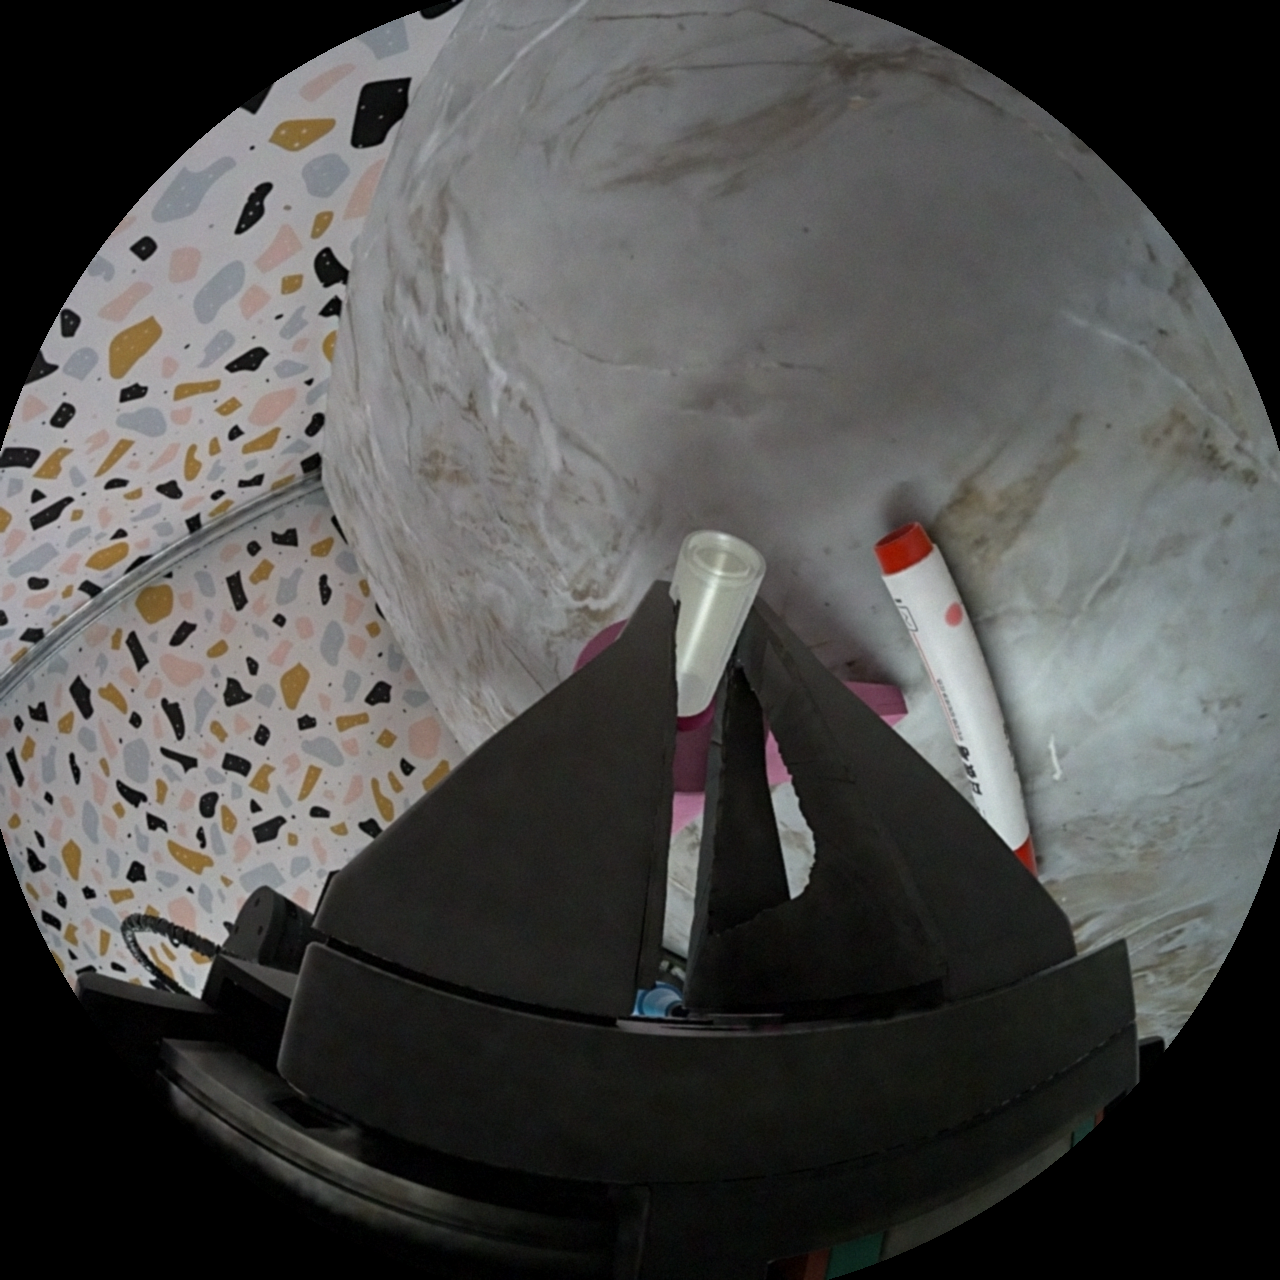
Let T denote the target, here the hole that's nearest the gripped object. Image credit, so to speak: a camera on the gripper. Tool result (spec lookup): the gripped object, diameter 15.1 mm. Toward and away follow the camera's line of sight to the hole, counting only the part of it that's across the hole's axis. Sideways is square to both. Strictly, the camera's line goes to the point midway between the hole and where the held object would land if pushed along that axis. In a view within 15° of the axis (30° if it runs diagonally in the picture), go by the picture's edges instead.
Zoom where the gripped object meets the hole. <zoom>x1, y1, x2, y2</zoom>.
<zoom>540, 490, 810, 760</zoom>
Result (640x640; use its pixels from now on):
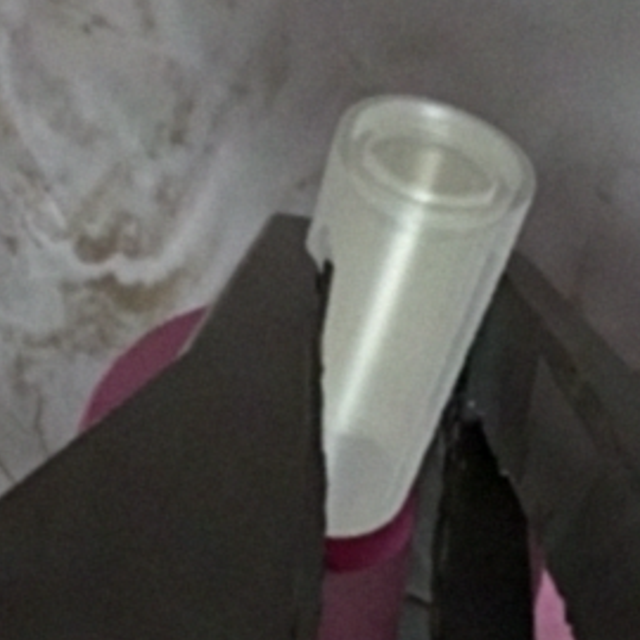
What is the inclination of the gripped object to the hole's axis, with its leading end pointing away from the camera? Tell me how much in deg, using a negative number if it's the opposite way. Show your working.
If it were straight, the gripped object would be seen about 38° from end-on
It's seen about 40° from end-on
Its back end leans 40 - 38 = 2° further from the camera, so its leading end points nearer to the camera
Final answer: -2
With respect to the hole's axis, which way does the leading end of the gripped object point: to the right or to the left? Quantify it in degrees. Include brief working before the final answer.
Leading end at [328, 470]
30 mm back along its center line: [413, 220]
If it were straight, that would be at [453, 250]
The difference has a component of 49.7 px to the left
At about 13.62 px/mm, that's 49.7 / 13.62 = 3.6 mm
Its back end leans asin(3.6 / 30) = 7° that way, so its leading end points to the right
Final answer: Right, 7°
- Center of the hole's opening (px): [324, 484]
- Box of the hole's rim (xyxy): [228, 404, 415, 572]
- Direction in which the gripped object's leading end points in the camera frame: [-0.15, 0.69, 0.71]
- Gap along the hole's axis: 2.3 mm
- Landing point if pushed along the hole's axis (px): [321, 483]
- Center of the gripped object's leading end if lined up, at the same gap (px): [332, 471]
